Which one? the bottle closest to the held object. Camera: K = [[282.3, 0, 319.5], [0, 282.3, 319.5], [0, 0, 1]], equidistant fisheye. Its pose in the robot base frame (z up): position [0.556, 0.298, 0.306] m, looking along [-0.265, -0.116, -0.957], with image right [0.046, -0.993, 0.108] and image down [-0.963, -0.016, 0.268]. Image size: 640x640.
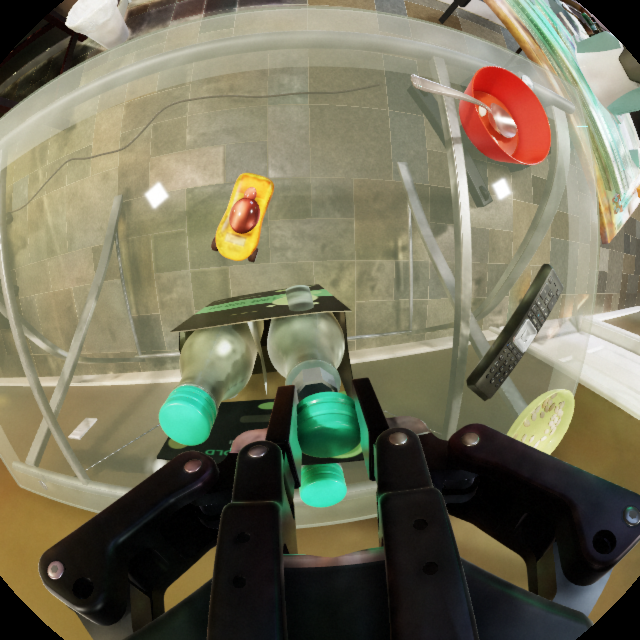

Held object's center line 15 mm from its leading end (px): (329, 442)

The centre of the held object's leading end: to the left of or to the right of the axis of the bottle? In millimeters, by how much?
Right, 2.7 mm

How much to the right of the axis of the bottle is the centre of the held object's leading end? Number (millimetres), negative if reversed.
2.7

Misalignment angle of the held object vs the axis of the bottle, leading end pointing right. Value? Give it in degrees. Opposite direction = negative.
4

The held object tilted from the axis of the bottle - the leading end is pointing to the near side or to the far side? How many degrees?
Near side, 19°

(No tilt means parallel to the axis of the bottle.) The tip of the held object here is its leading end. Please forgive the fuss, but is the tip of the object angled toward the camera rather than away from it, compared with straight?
Yes
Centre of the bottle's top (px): (316, 400)

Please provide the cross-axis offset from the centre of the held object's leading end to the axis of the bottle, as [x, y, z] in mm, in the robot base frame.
[1.7, 3.1, 0.0]
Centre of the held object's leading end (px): (325, 411)
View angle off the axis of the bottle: 32°
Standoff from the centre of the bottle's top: 6.0 mm

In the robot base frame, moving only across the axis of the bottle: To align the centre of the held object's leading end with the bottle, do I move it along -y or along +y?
+y

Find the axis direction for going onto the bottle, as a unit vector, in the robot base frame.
[0.00, 0.00, -1.00]
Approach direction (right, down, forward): [-0.11, -0.27, 0.96]

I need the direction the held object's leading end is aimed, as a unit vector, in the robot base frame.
[0.33, 0.00, -0.94]
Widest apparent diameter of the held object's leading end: 63 px
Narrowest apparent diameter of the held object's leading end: 37 px

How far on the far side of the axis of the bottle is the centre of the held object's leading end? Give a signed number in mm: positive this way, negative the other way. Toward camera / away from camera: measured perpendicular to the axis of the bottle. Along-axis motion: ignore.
2.3

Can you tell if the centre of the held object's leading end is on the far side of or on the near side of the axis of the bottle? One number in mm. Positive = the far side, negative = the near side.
2.3
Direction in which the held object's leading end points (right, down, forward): [-0.09, -0.57, 0.82]
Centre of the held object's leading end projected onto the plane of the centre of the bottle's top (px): (323, 403)
